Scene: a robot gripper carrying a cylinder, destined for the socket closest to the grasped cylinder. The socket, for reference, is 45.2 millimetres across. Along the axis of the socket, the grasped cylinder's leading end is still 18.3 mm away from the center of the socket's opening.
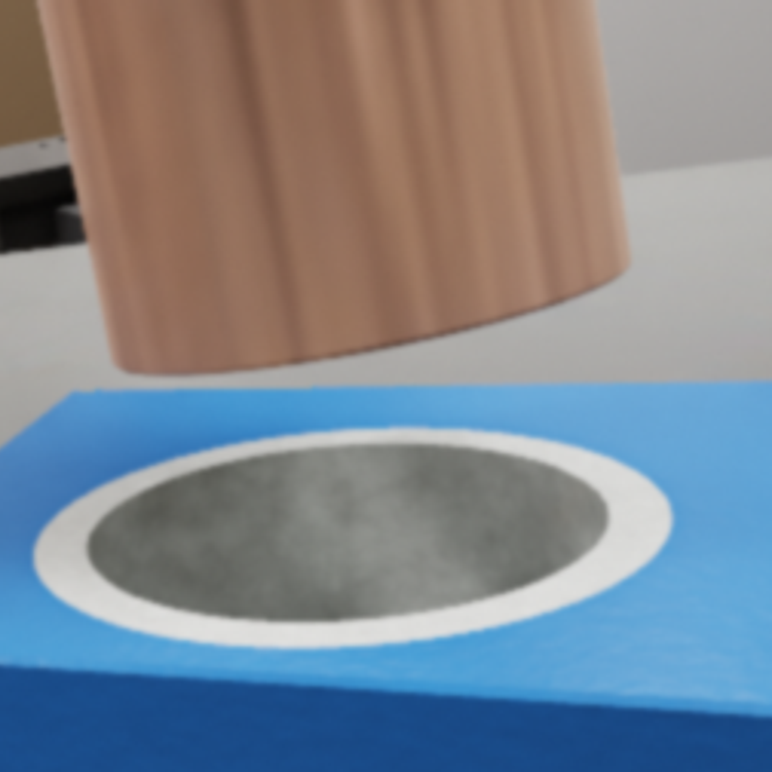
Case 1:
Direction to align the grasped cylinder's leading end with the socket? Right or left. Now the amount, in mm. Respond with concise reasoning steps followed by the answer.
Lower end at (361, 312), socket at (338, 522)
Gap along the axis ≈ 18.3 mm
Pushed straight in, it lands at (374, 509)
Its miss has a component of 36.7 px right
Scale that way ≈ 11.45 px/mm
Offset = 36.7 / 11.45 = 3.2 mm
So: Left, 3.2 mm
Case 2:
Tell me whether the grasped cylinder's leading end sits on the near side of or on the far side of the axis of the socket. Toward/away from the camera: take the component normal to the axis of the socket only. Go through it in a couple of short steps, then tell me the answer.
Lower end at (361, 312), socket at (338, 522)
Gap along the axis ≈ 18.3 mm
Pushed straight in, it lands at (374, 509)
Its miss has a component of 10.0 px to the far side
Scale that way ≈ 3.78 px/mm
Offset = 10.0 / 3.78 = 2.6 mm
So: Far side
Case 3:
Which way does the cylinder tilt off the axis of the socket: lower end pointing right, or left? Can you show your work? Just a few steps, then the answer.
Lower end at (361, 312)
20 mm back along its center line: (321, 82)
If it were straight, that would be at (346, 79)
The difference has a component of 25.3 px left
At about 12.31 px/mm, that's 25.3 / 12.31 = 2.1 mm
Its top leans asin(2.1 / 20) = 6° that way, so its lower end points right
So: Right
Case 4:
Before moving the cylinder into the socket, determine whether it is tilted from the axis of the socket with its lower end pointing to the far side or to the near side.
Near side
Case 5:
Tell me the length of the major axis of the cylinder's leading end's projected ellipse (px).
530 px
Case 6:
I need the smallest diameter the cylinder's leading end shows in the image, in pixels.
74 px
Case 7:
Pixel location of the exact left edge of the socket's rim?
(88, 538)
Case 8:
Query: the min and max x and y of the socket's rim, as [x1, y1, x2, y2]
[88, 443, 607, 621]
